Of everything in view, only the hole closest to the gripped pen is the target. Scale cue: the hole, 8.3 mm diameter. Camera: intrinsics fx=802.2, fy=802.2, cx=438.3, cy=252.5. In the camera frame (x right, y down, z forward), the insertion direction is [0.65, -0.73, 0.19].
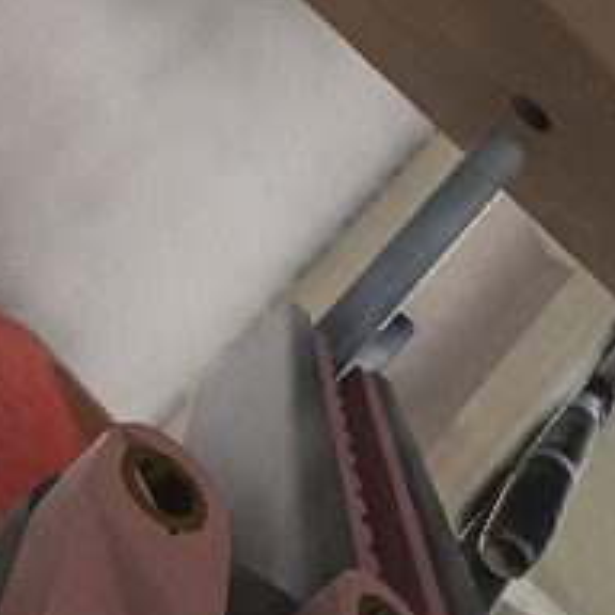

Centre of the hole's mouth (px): (531, 113)
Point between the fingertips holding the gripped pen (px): (295, 401)
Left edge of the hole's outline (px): (511, 95)
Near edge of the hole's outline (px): (538, 105)
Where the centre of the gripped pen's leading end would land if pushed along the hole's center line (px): (533, 115)
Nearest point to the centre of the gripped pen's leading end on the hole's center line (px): (506, 141)
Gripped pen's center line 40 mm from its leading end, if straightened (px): (334, 336)
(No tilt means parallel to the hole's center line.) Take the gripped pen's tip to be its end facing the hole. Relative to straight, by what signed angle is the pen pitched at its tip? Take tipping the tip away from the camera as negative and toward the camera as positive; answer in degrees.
+5°
